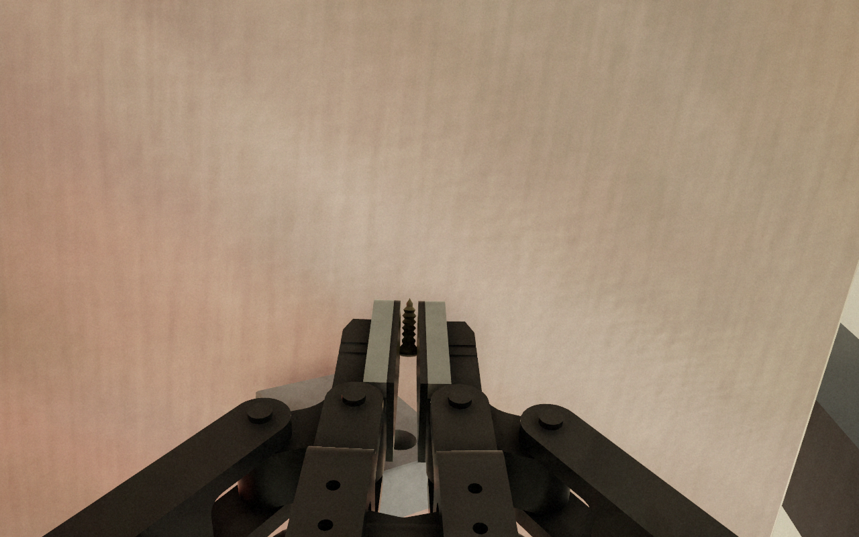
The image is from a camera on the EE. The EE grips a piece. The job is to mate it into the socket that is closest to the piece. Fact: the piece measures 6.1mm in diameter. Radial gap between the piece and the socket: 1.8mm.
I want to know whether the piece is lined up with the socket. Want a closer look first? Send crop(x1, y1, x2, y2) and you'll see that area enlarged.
crop(260, 257, 540, 537)
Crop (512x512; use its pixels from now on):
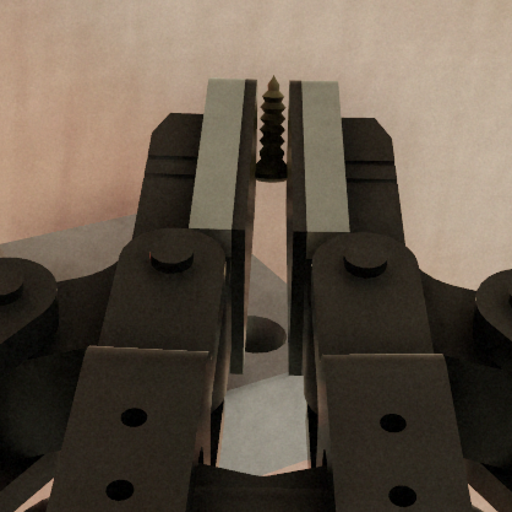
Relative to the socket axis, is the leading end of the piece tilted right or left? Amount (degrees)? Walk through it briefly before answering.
Leading end at (271, 180)
10 mm back along its center line: (272, 110)
If it were straight, that would be at (277, 115)
The difference has a component of 5.5 px left
At about 7.15 px/mm, that's 5.5 / 7.15 = 0.8 mm
Its tail end leans asin(0.8 / 10) = 5° that way, so its leading end points right
So: Right, 5°
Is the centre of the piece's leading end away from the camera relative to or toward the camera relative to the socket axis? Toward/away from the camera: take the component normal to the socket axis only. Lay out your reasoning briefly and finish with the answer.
Leading end at (271, 180), socket at (253, 334)
Gap along the axis ≈ 24.1 mm
Pushed straight in, it lands at (255, 326)
Its miss has a component of 7.6 px away from the camera
Scale that way ≈ 3.76 px/mm
Offset = 7.6 / 3.76 = 2.0 mm
So: Away
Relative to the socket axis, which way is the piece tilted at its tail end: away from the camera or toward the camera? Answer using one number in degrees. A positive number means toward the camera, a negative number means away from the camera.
-15
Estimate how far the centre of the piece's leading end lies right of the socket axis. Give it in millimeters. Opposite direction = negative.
+0.2
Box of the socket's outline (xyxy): [219, 315, 287, 353]
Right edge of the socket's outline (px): (287, 337)
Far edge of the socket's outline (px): (255, 315)
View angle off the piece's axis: 78°
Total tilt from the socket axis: 16°
